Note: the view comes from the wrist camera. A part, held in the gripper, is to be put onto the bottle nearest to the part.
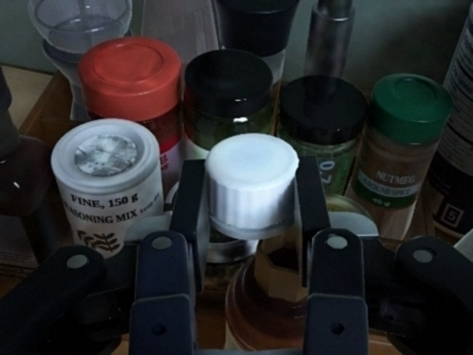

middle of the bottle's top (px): [292, 243]
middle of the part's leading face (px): [252, 206]
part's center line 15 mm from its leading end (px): [251, 169]
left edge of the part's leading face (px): [205, 204]
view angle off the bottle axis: 37.9°
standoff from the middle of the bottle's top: 16.5 mm
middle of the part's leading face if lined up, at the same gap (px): [298, 211]
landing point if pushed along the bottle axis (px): [250, 239]

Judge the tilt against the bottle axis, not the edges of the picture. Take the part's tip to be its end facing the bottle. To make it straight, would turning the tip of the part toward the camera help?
No

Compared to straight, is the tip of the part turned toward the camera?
Yes

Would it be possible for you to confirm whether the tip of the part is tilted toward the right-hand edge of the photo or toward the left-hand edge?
It is tilted toward the right-hand edge.

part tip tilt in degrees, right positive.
4.8
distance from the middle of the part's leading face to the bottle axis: 14.5 mm
